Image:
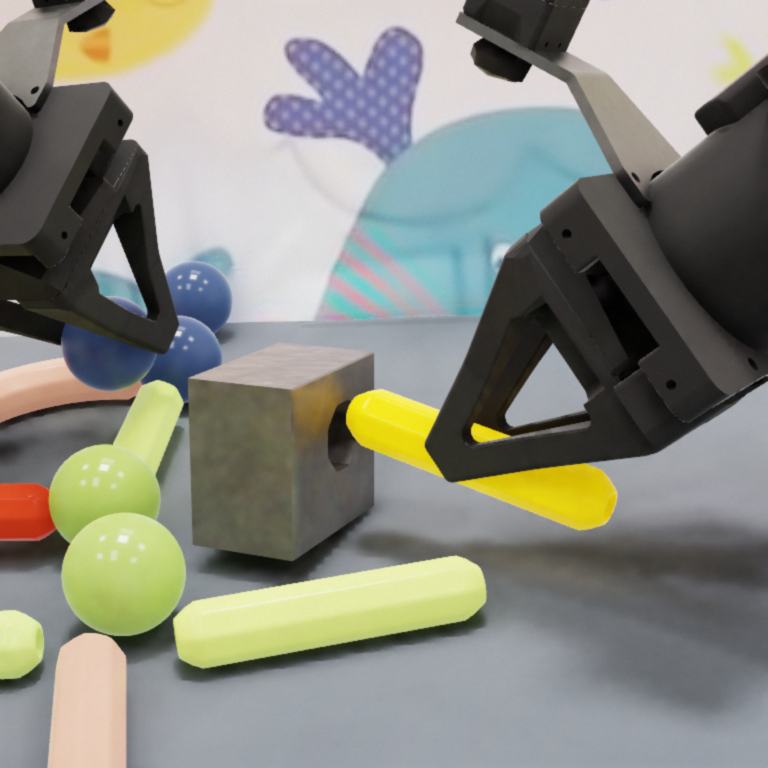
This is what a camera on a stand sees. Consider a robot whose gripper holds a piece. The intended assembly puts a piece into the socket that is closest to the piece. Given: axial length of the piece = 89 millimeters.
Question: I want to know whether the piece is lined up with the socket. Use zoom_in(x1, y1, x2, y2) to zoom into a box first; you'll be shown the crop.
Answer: zoom_in(270, 290, 490, 510)
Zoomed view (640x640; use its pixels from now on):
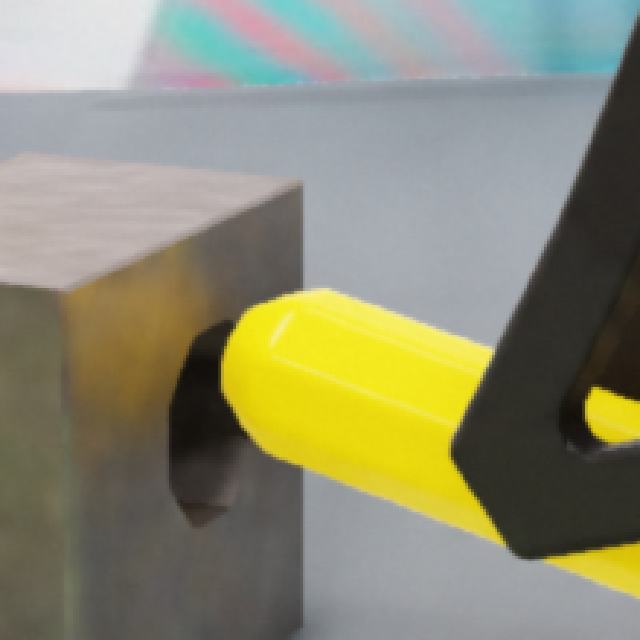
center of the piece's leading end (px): (247, 351)
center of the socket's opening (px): (212, 423)
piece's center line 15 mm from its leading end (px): (363, 396)
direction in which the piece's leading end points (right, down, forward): [-0.84, -0.31, 0.44]
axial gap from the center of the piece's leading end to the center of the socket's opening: 4.2 mm
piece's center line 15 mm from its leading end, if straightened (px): (373, 366)
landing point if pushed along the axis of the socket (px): (212, 347)
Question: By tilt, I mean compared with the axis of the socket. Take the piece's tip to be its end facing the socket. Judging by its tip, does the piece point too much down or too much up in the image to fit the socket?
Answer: up
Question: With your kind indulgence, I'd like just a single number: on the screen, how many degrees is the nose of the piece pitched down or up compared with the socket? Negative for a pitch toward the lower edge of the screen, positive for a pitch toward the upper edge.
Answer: +12.7°
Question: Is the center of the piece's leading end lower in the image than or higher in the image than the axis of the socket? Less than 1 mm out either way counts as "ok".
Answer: higher
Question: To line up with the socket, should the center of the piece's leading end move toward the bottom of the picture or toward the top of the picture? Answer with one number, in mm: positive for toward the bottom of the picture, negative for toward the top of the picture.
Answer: 8.2
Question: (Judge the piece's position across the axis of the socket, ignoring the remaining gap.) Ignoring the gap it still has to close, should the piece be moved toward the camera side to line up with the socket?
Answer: No
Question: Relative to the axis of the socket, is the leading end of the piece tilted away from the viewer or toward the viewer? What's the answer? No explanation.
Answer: away
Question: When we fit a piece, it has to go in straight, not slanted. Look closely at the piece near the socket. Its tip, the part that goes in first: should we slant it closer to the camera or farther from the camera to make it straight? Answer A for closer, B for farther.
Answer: A
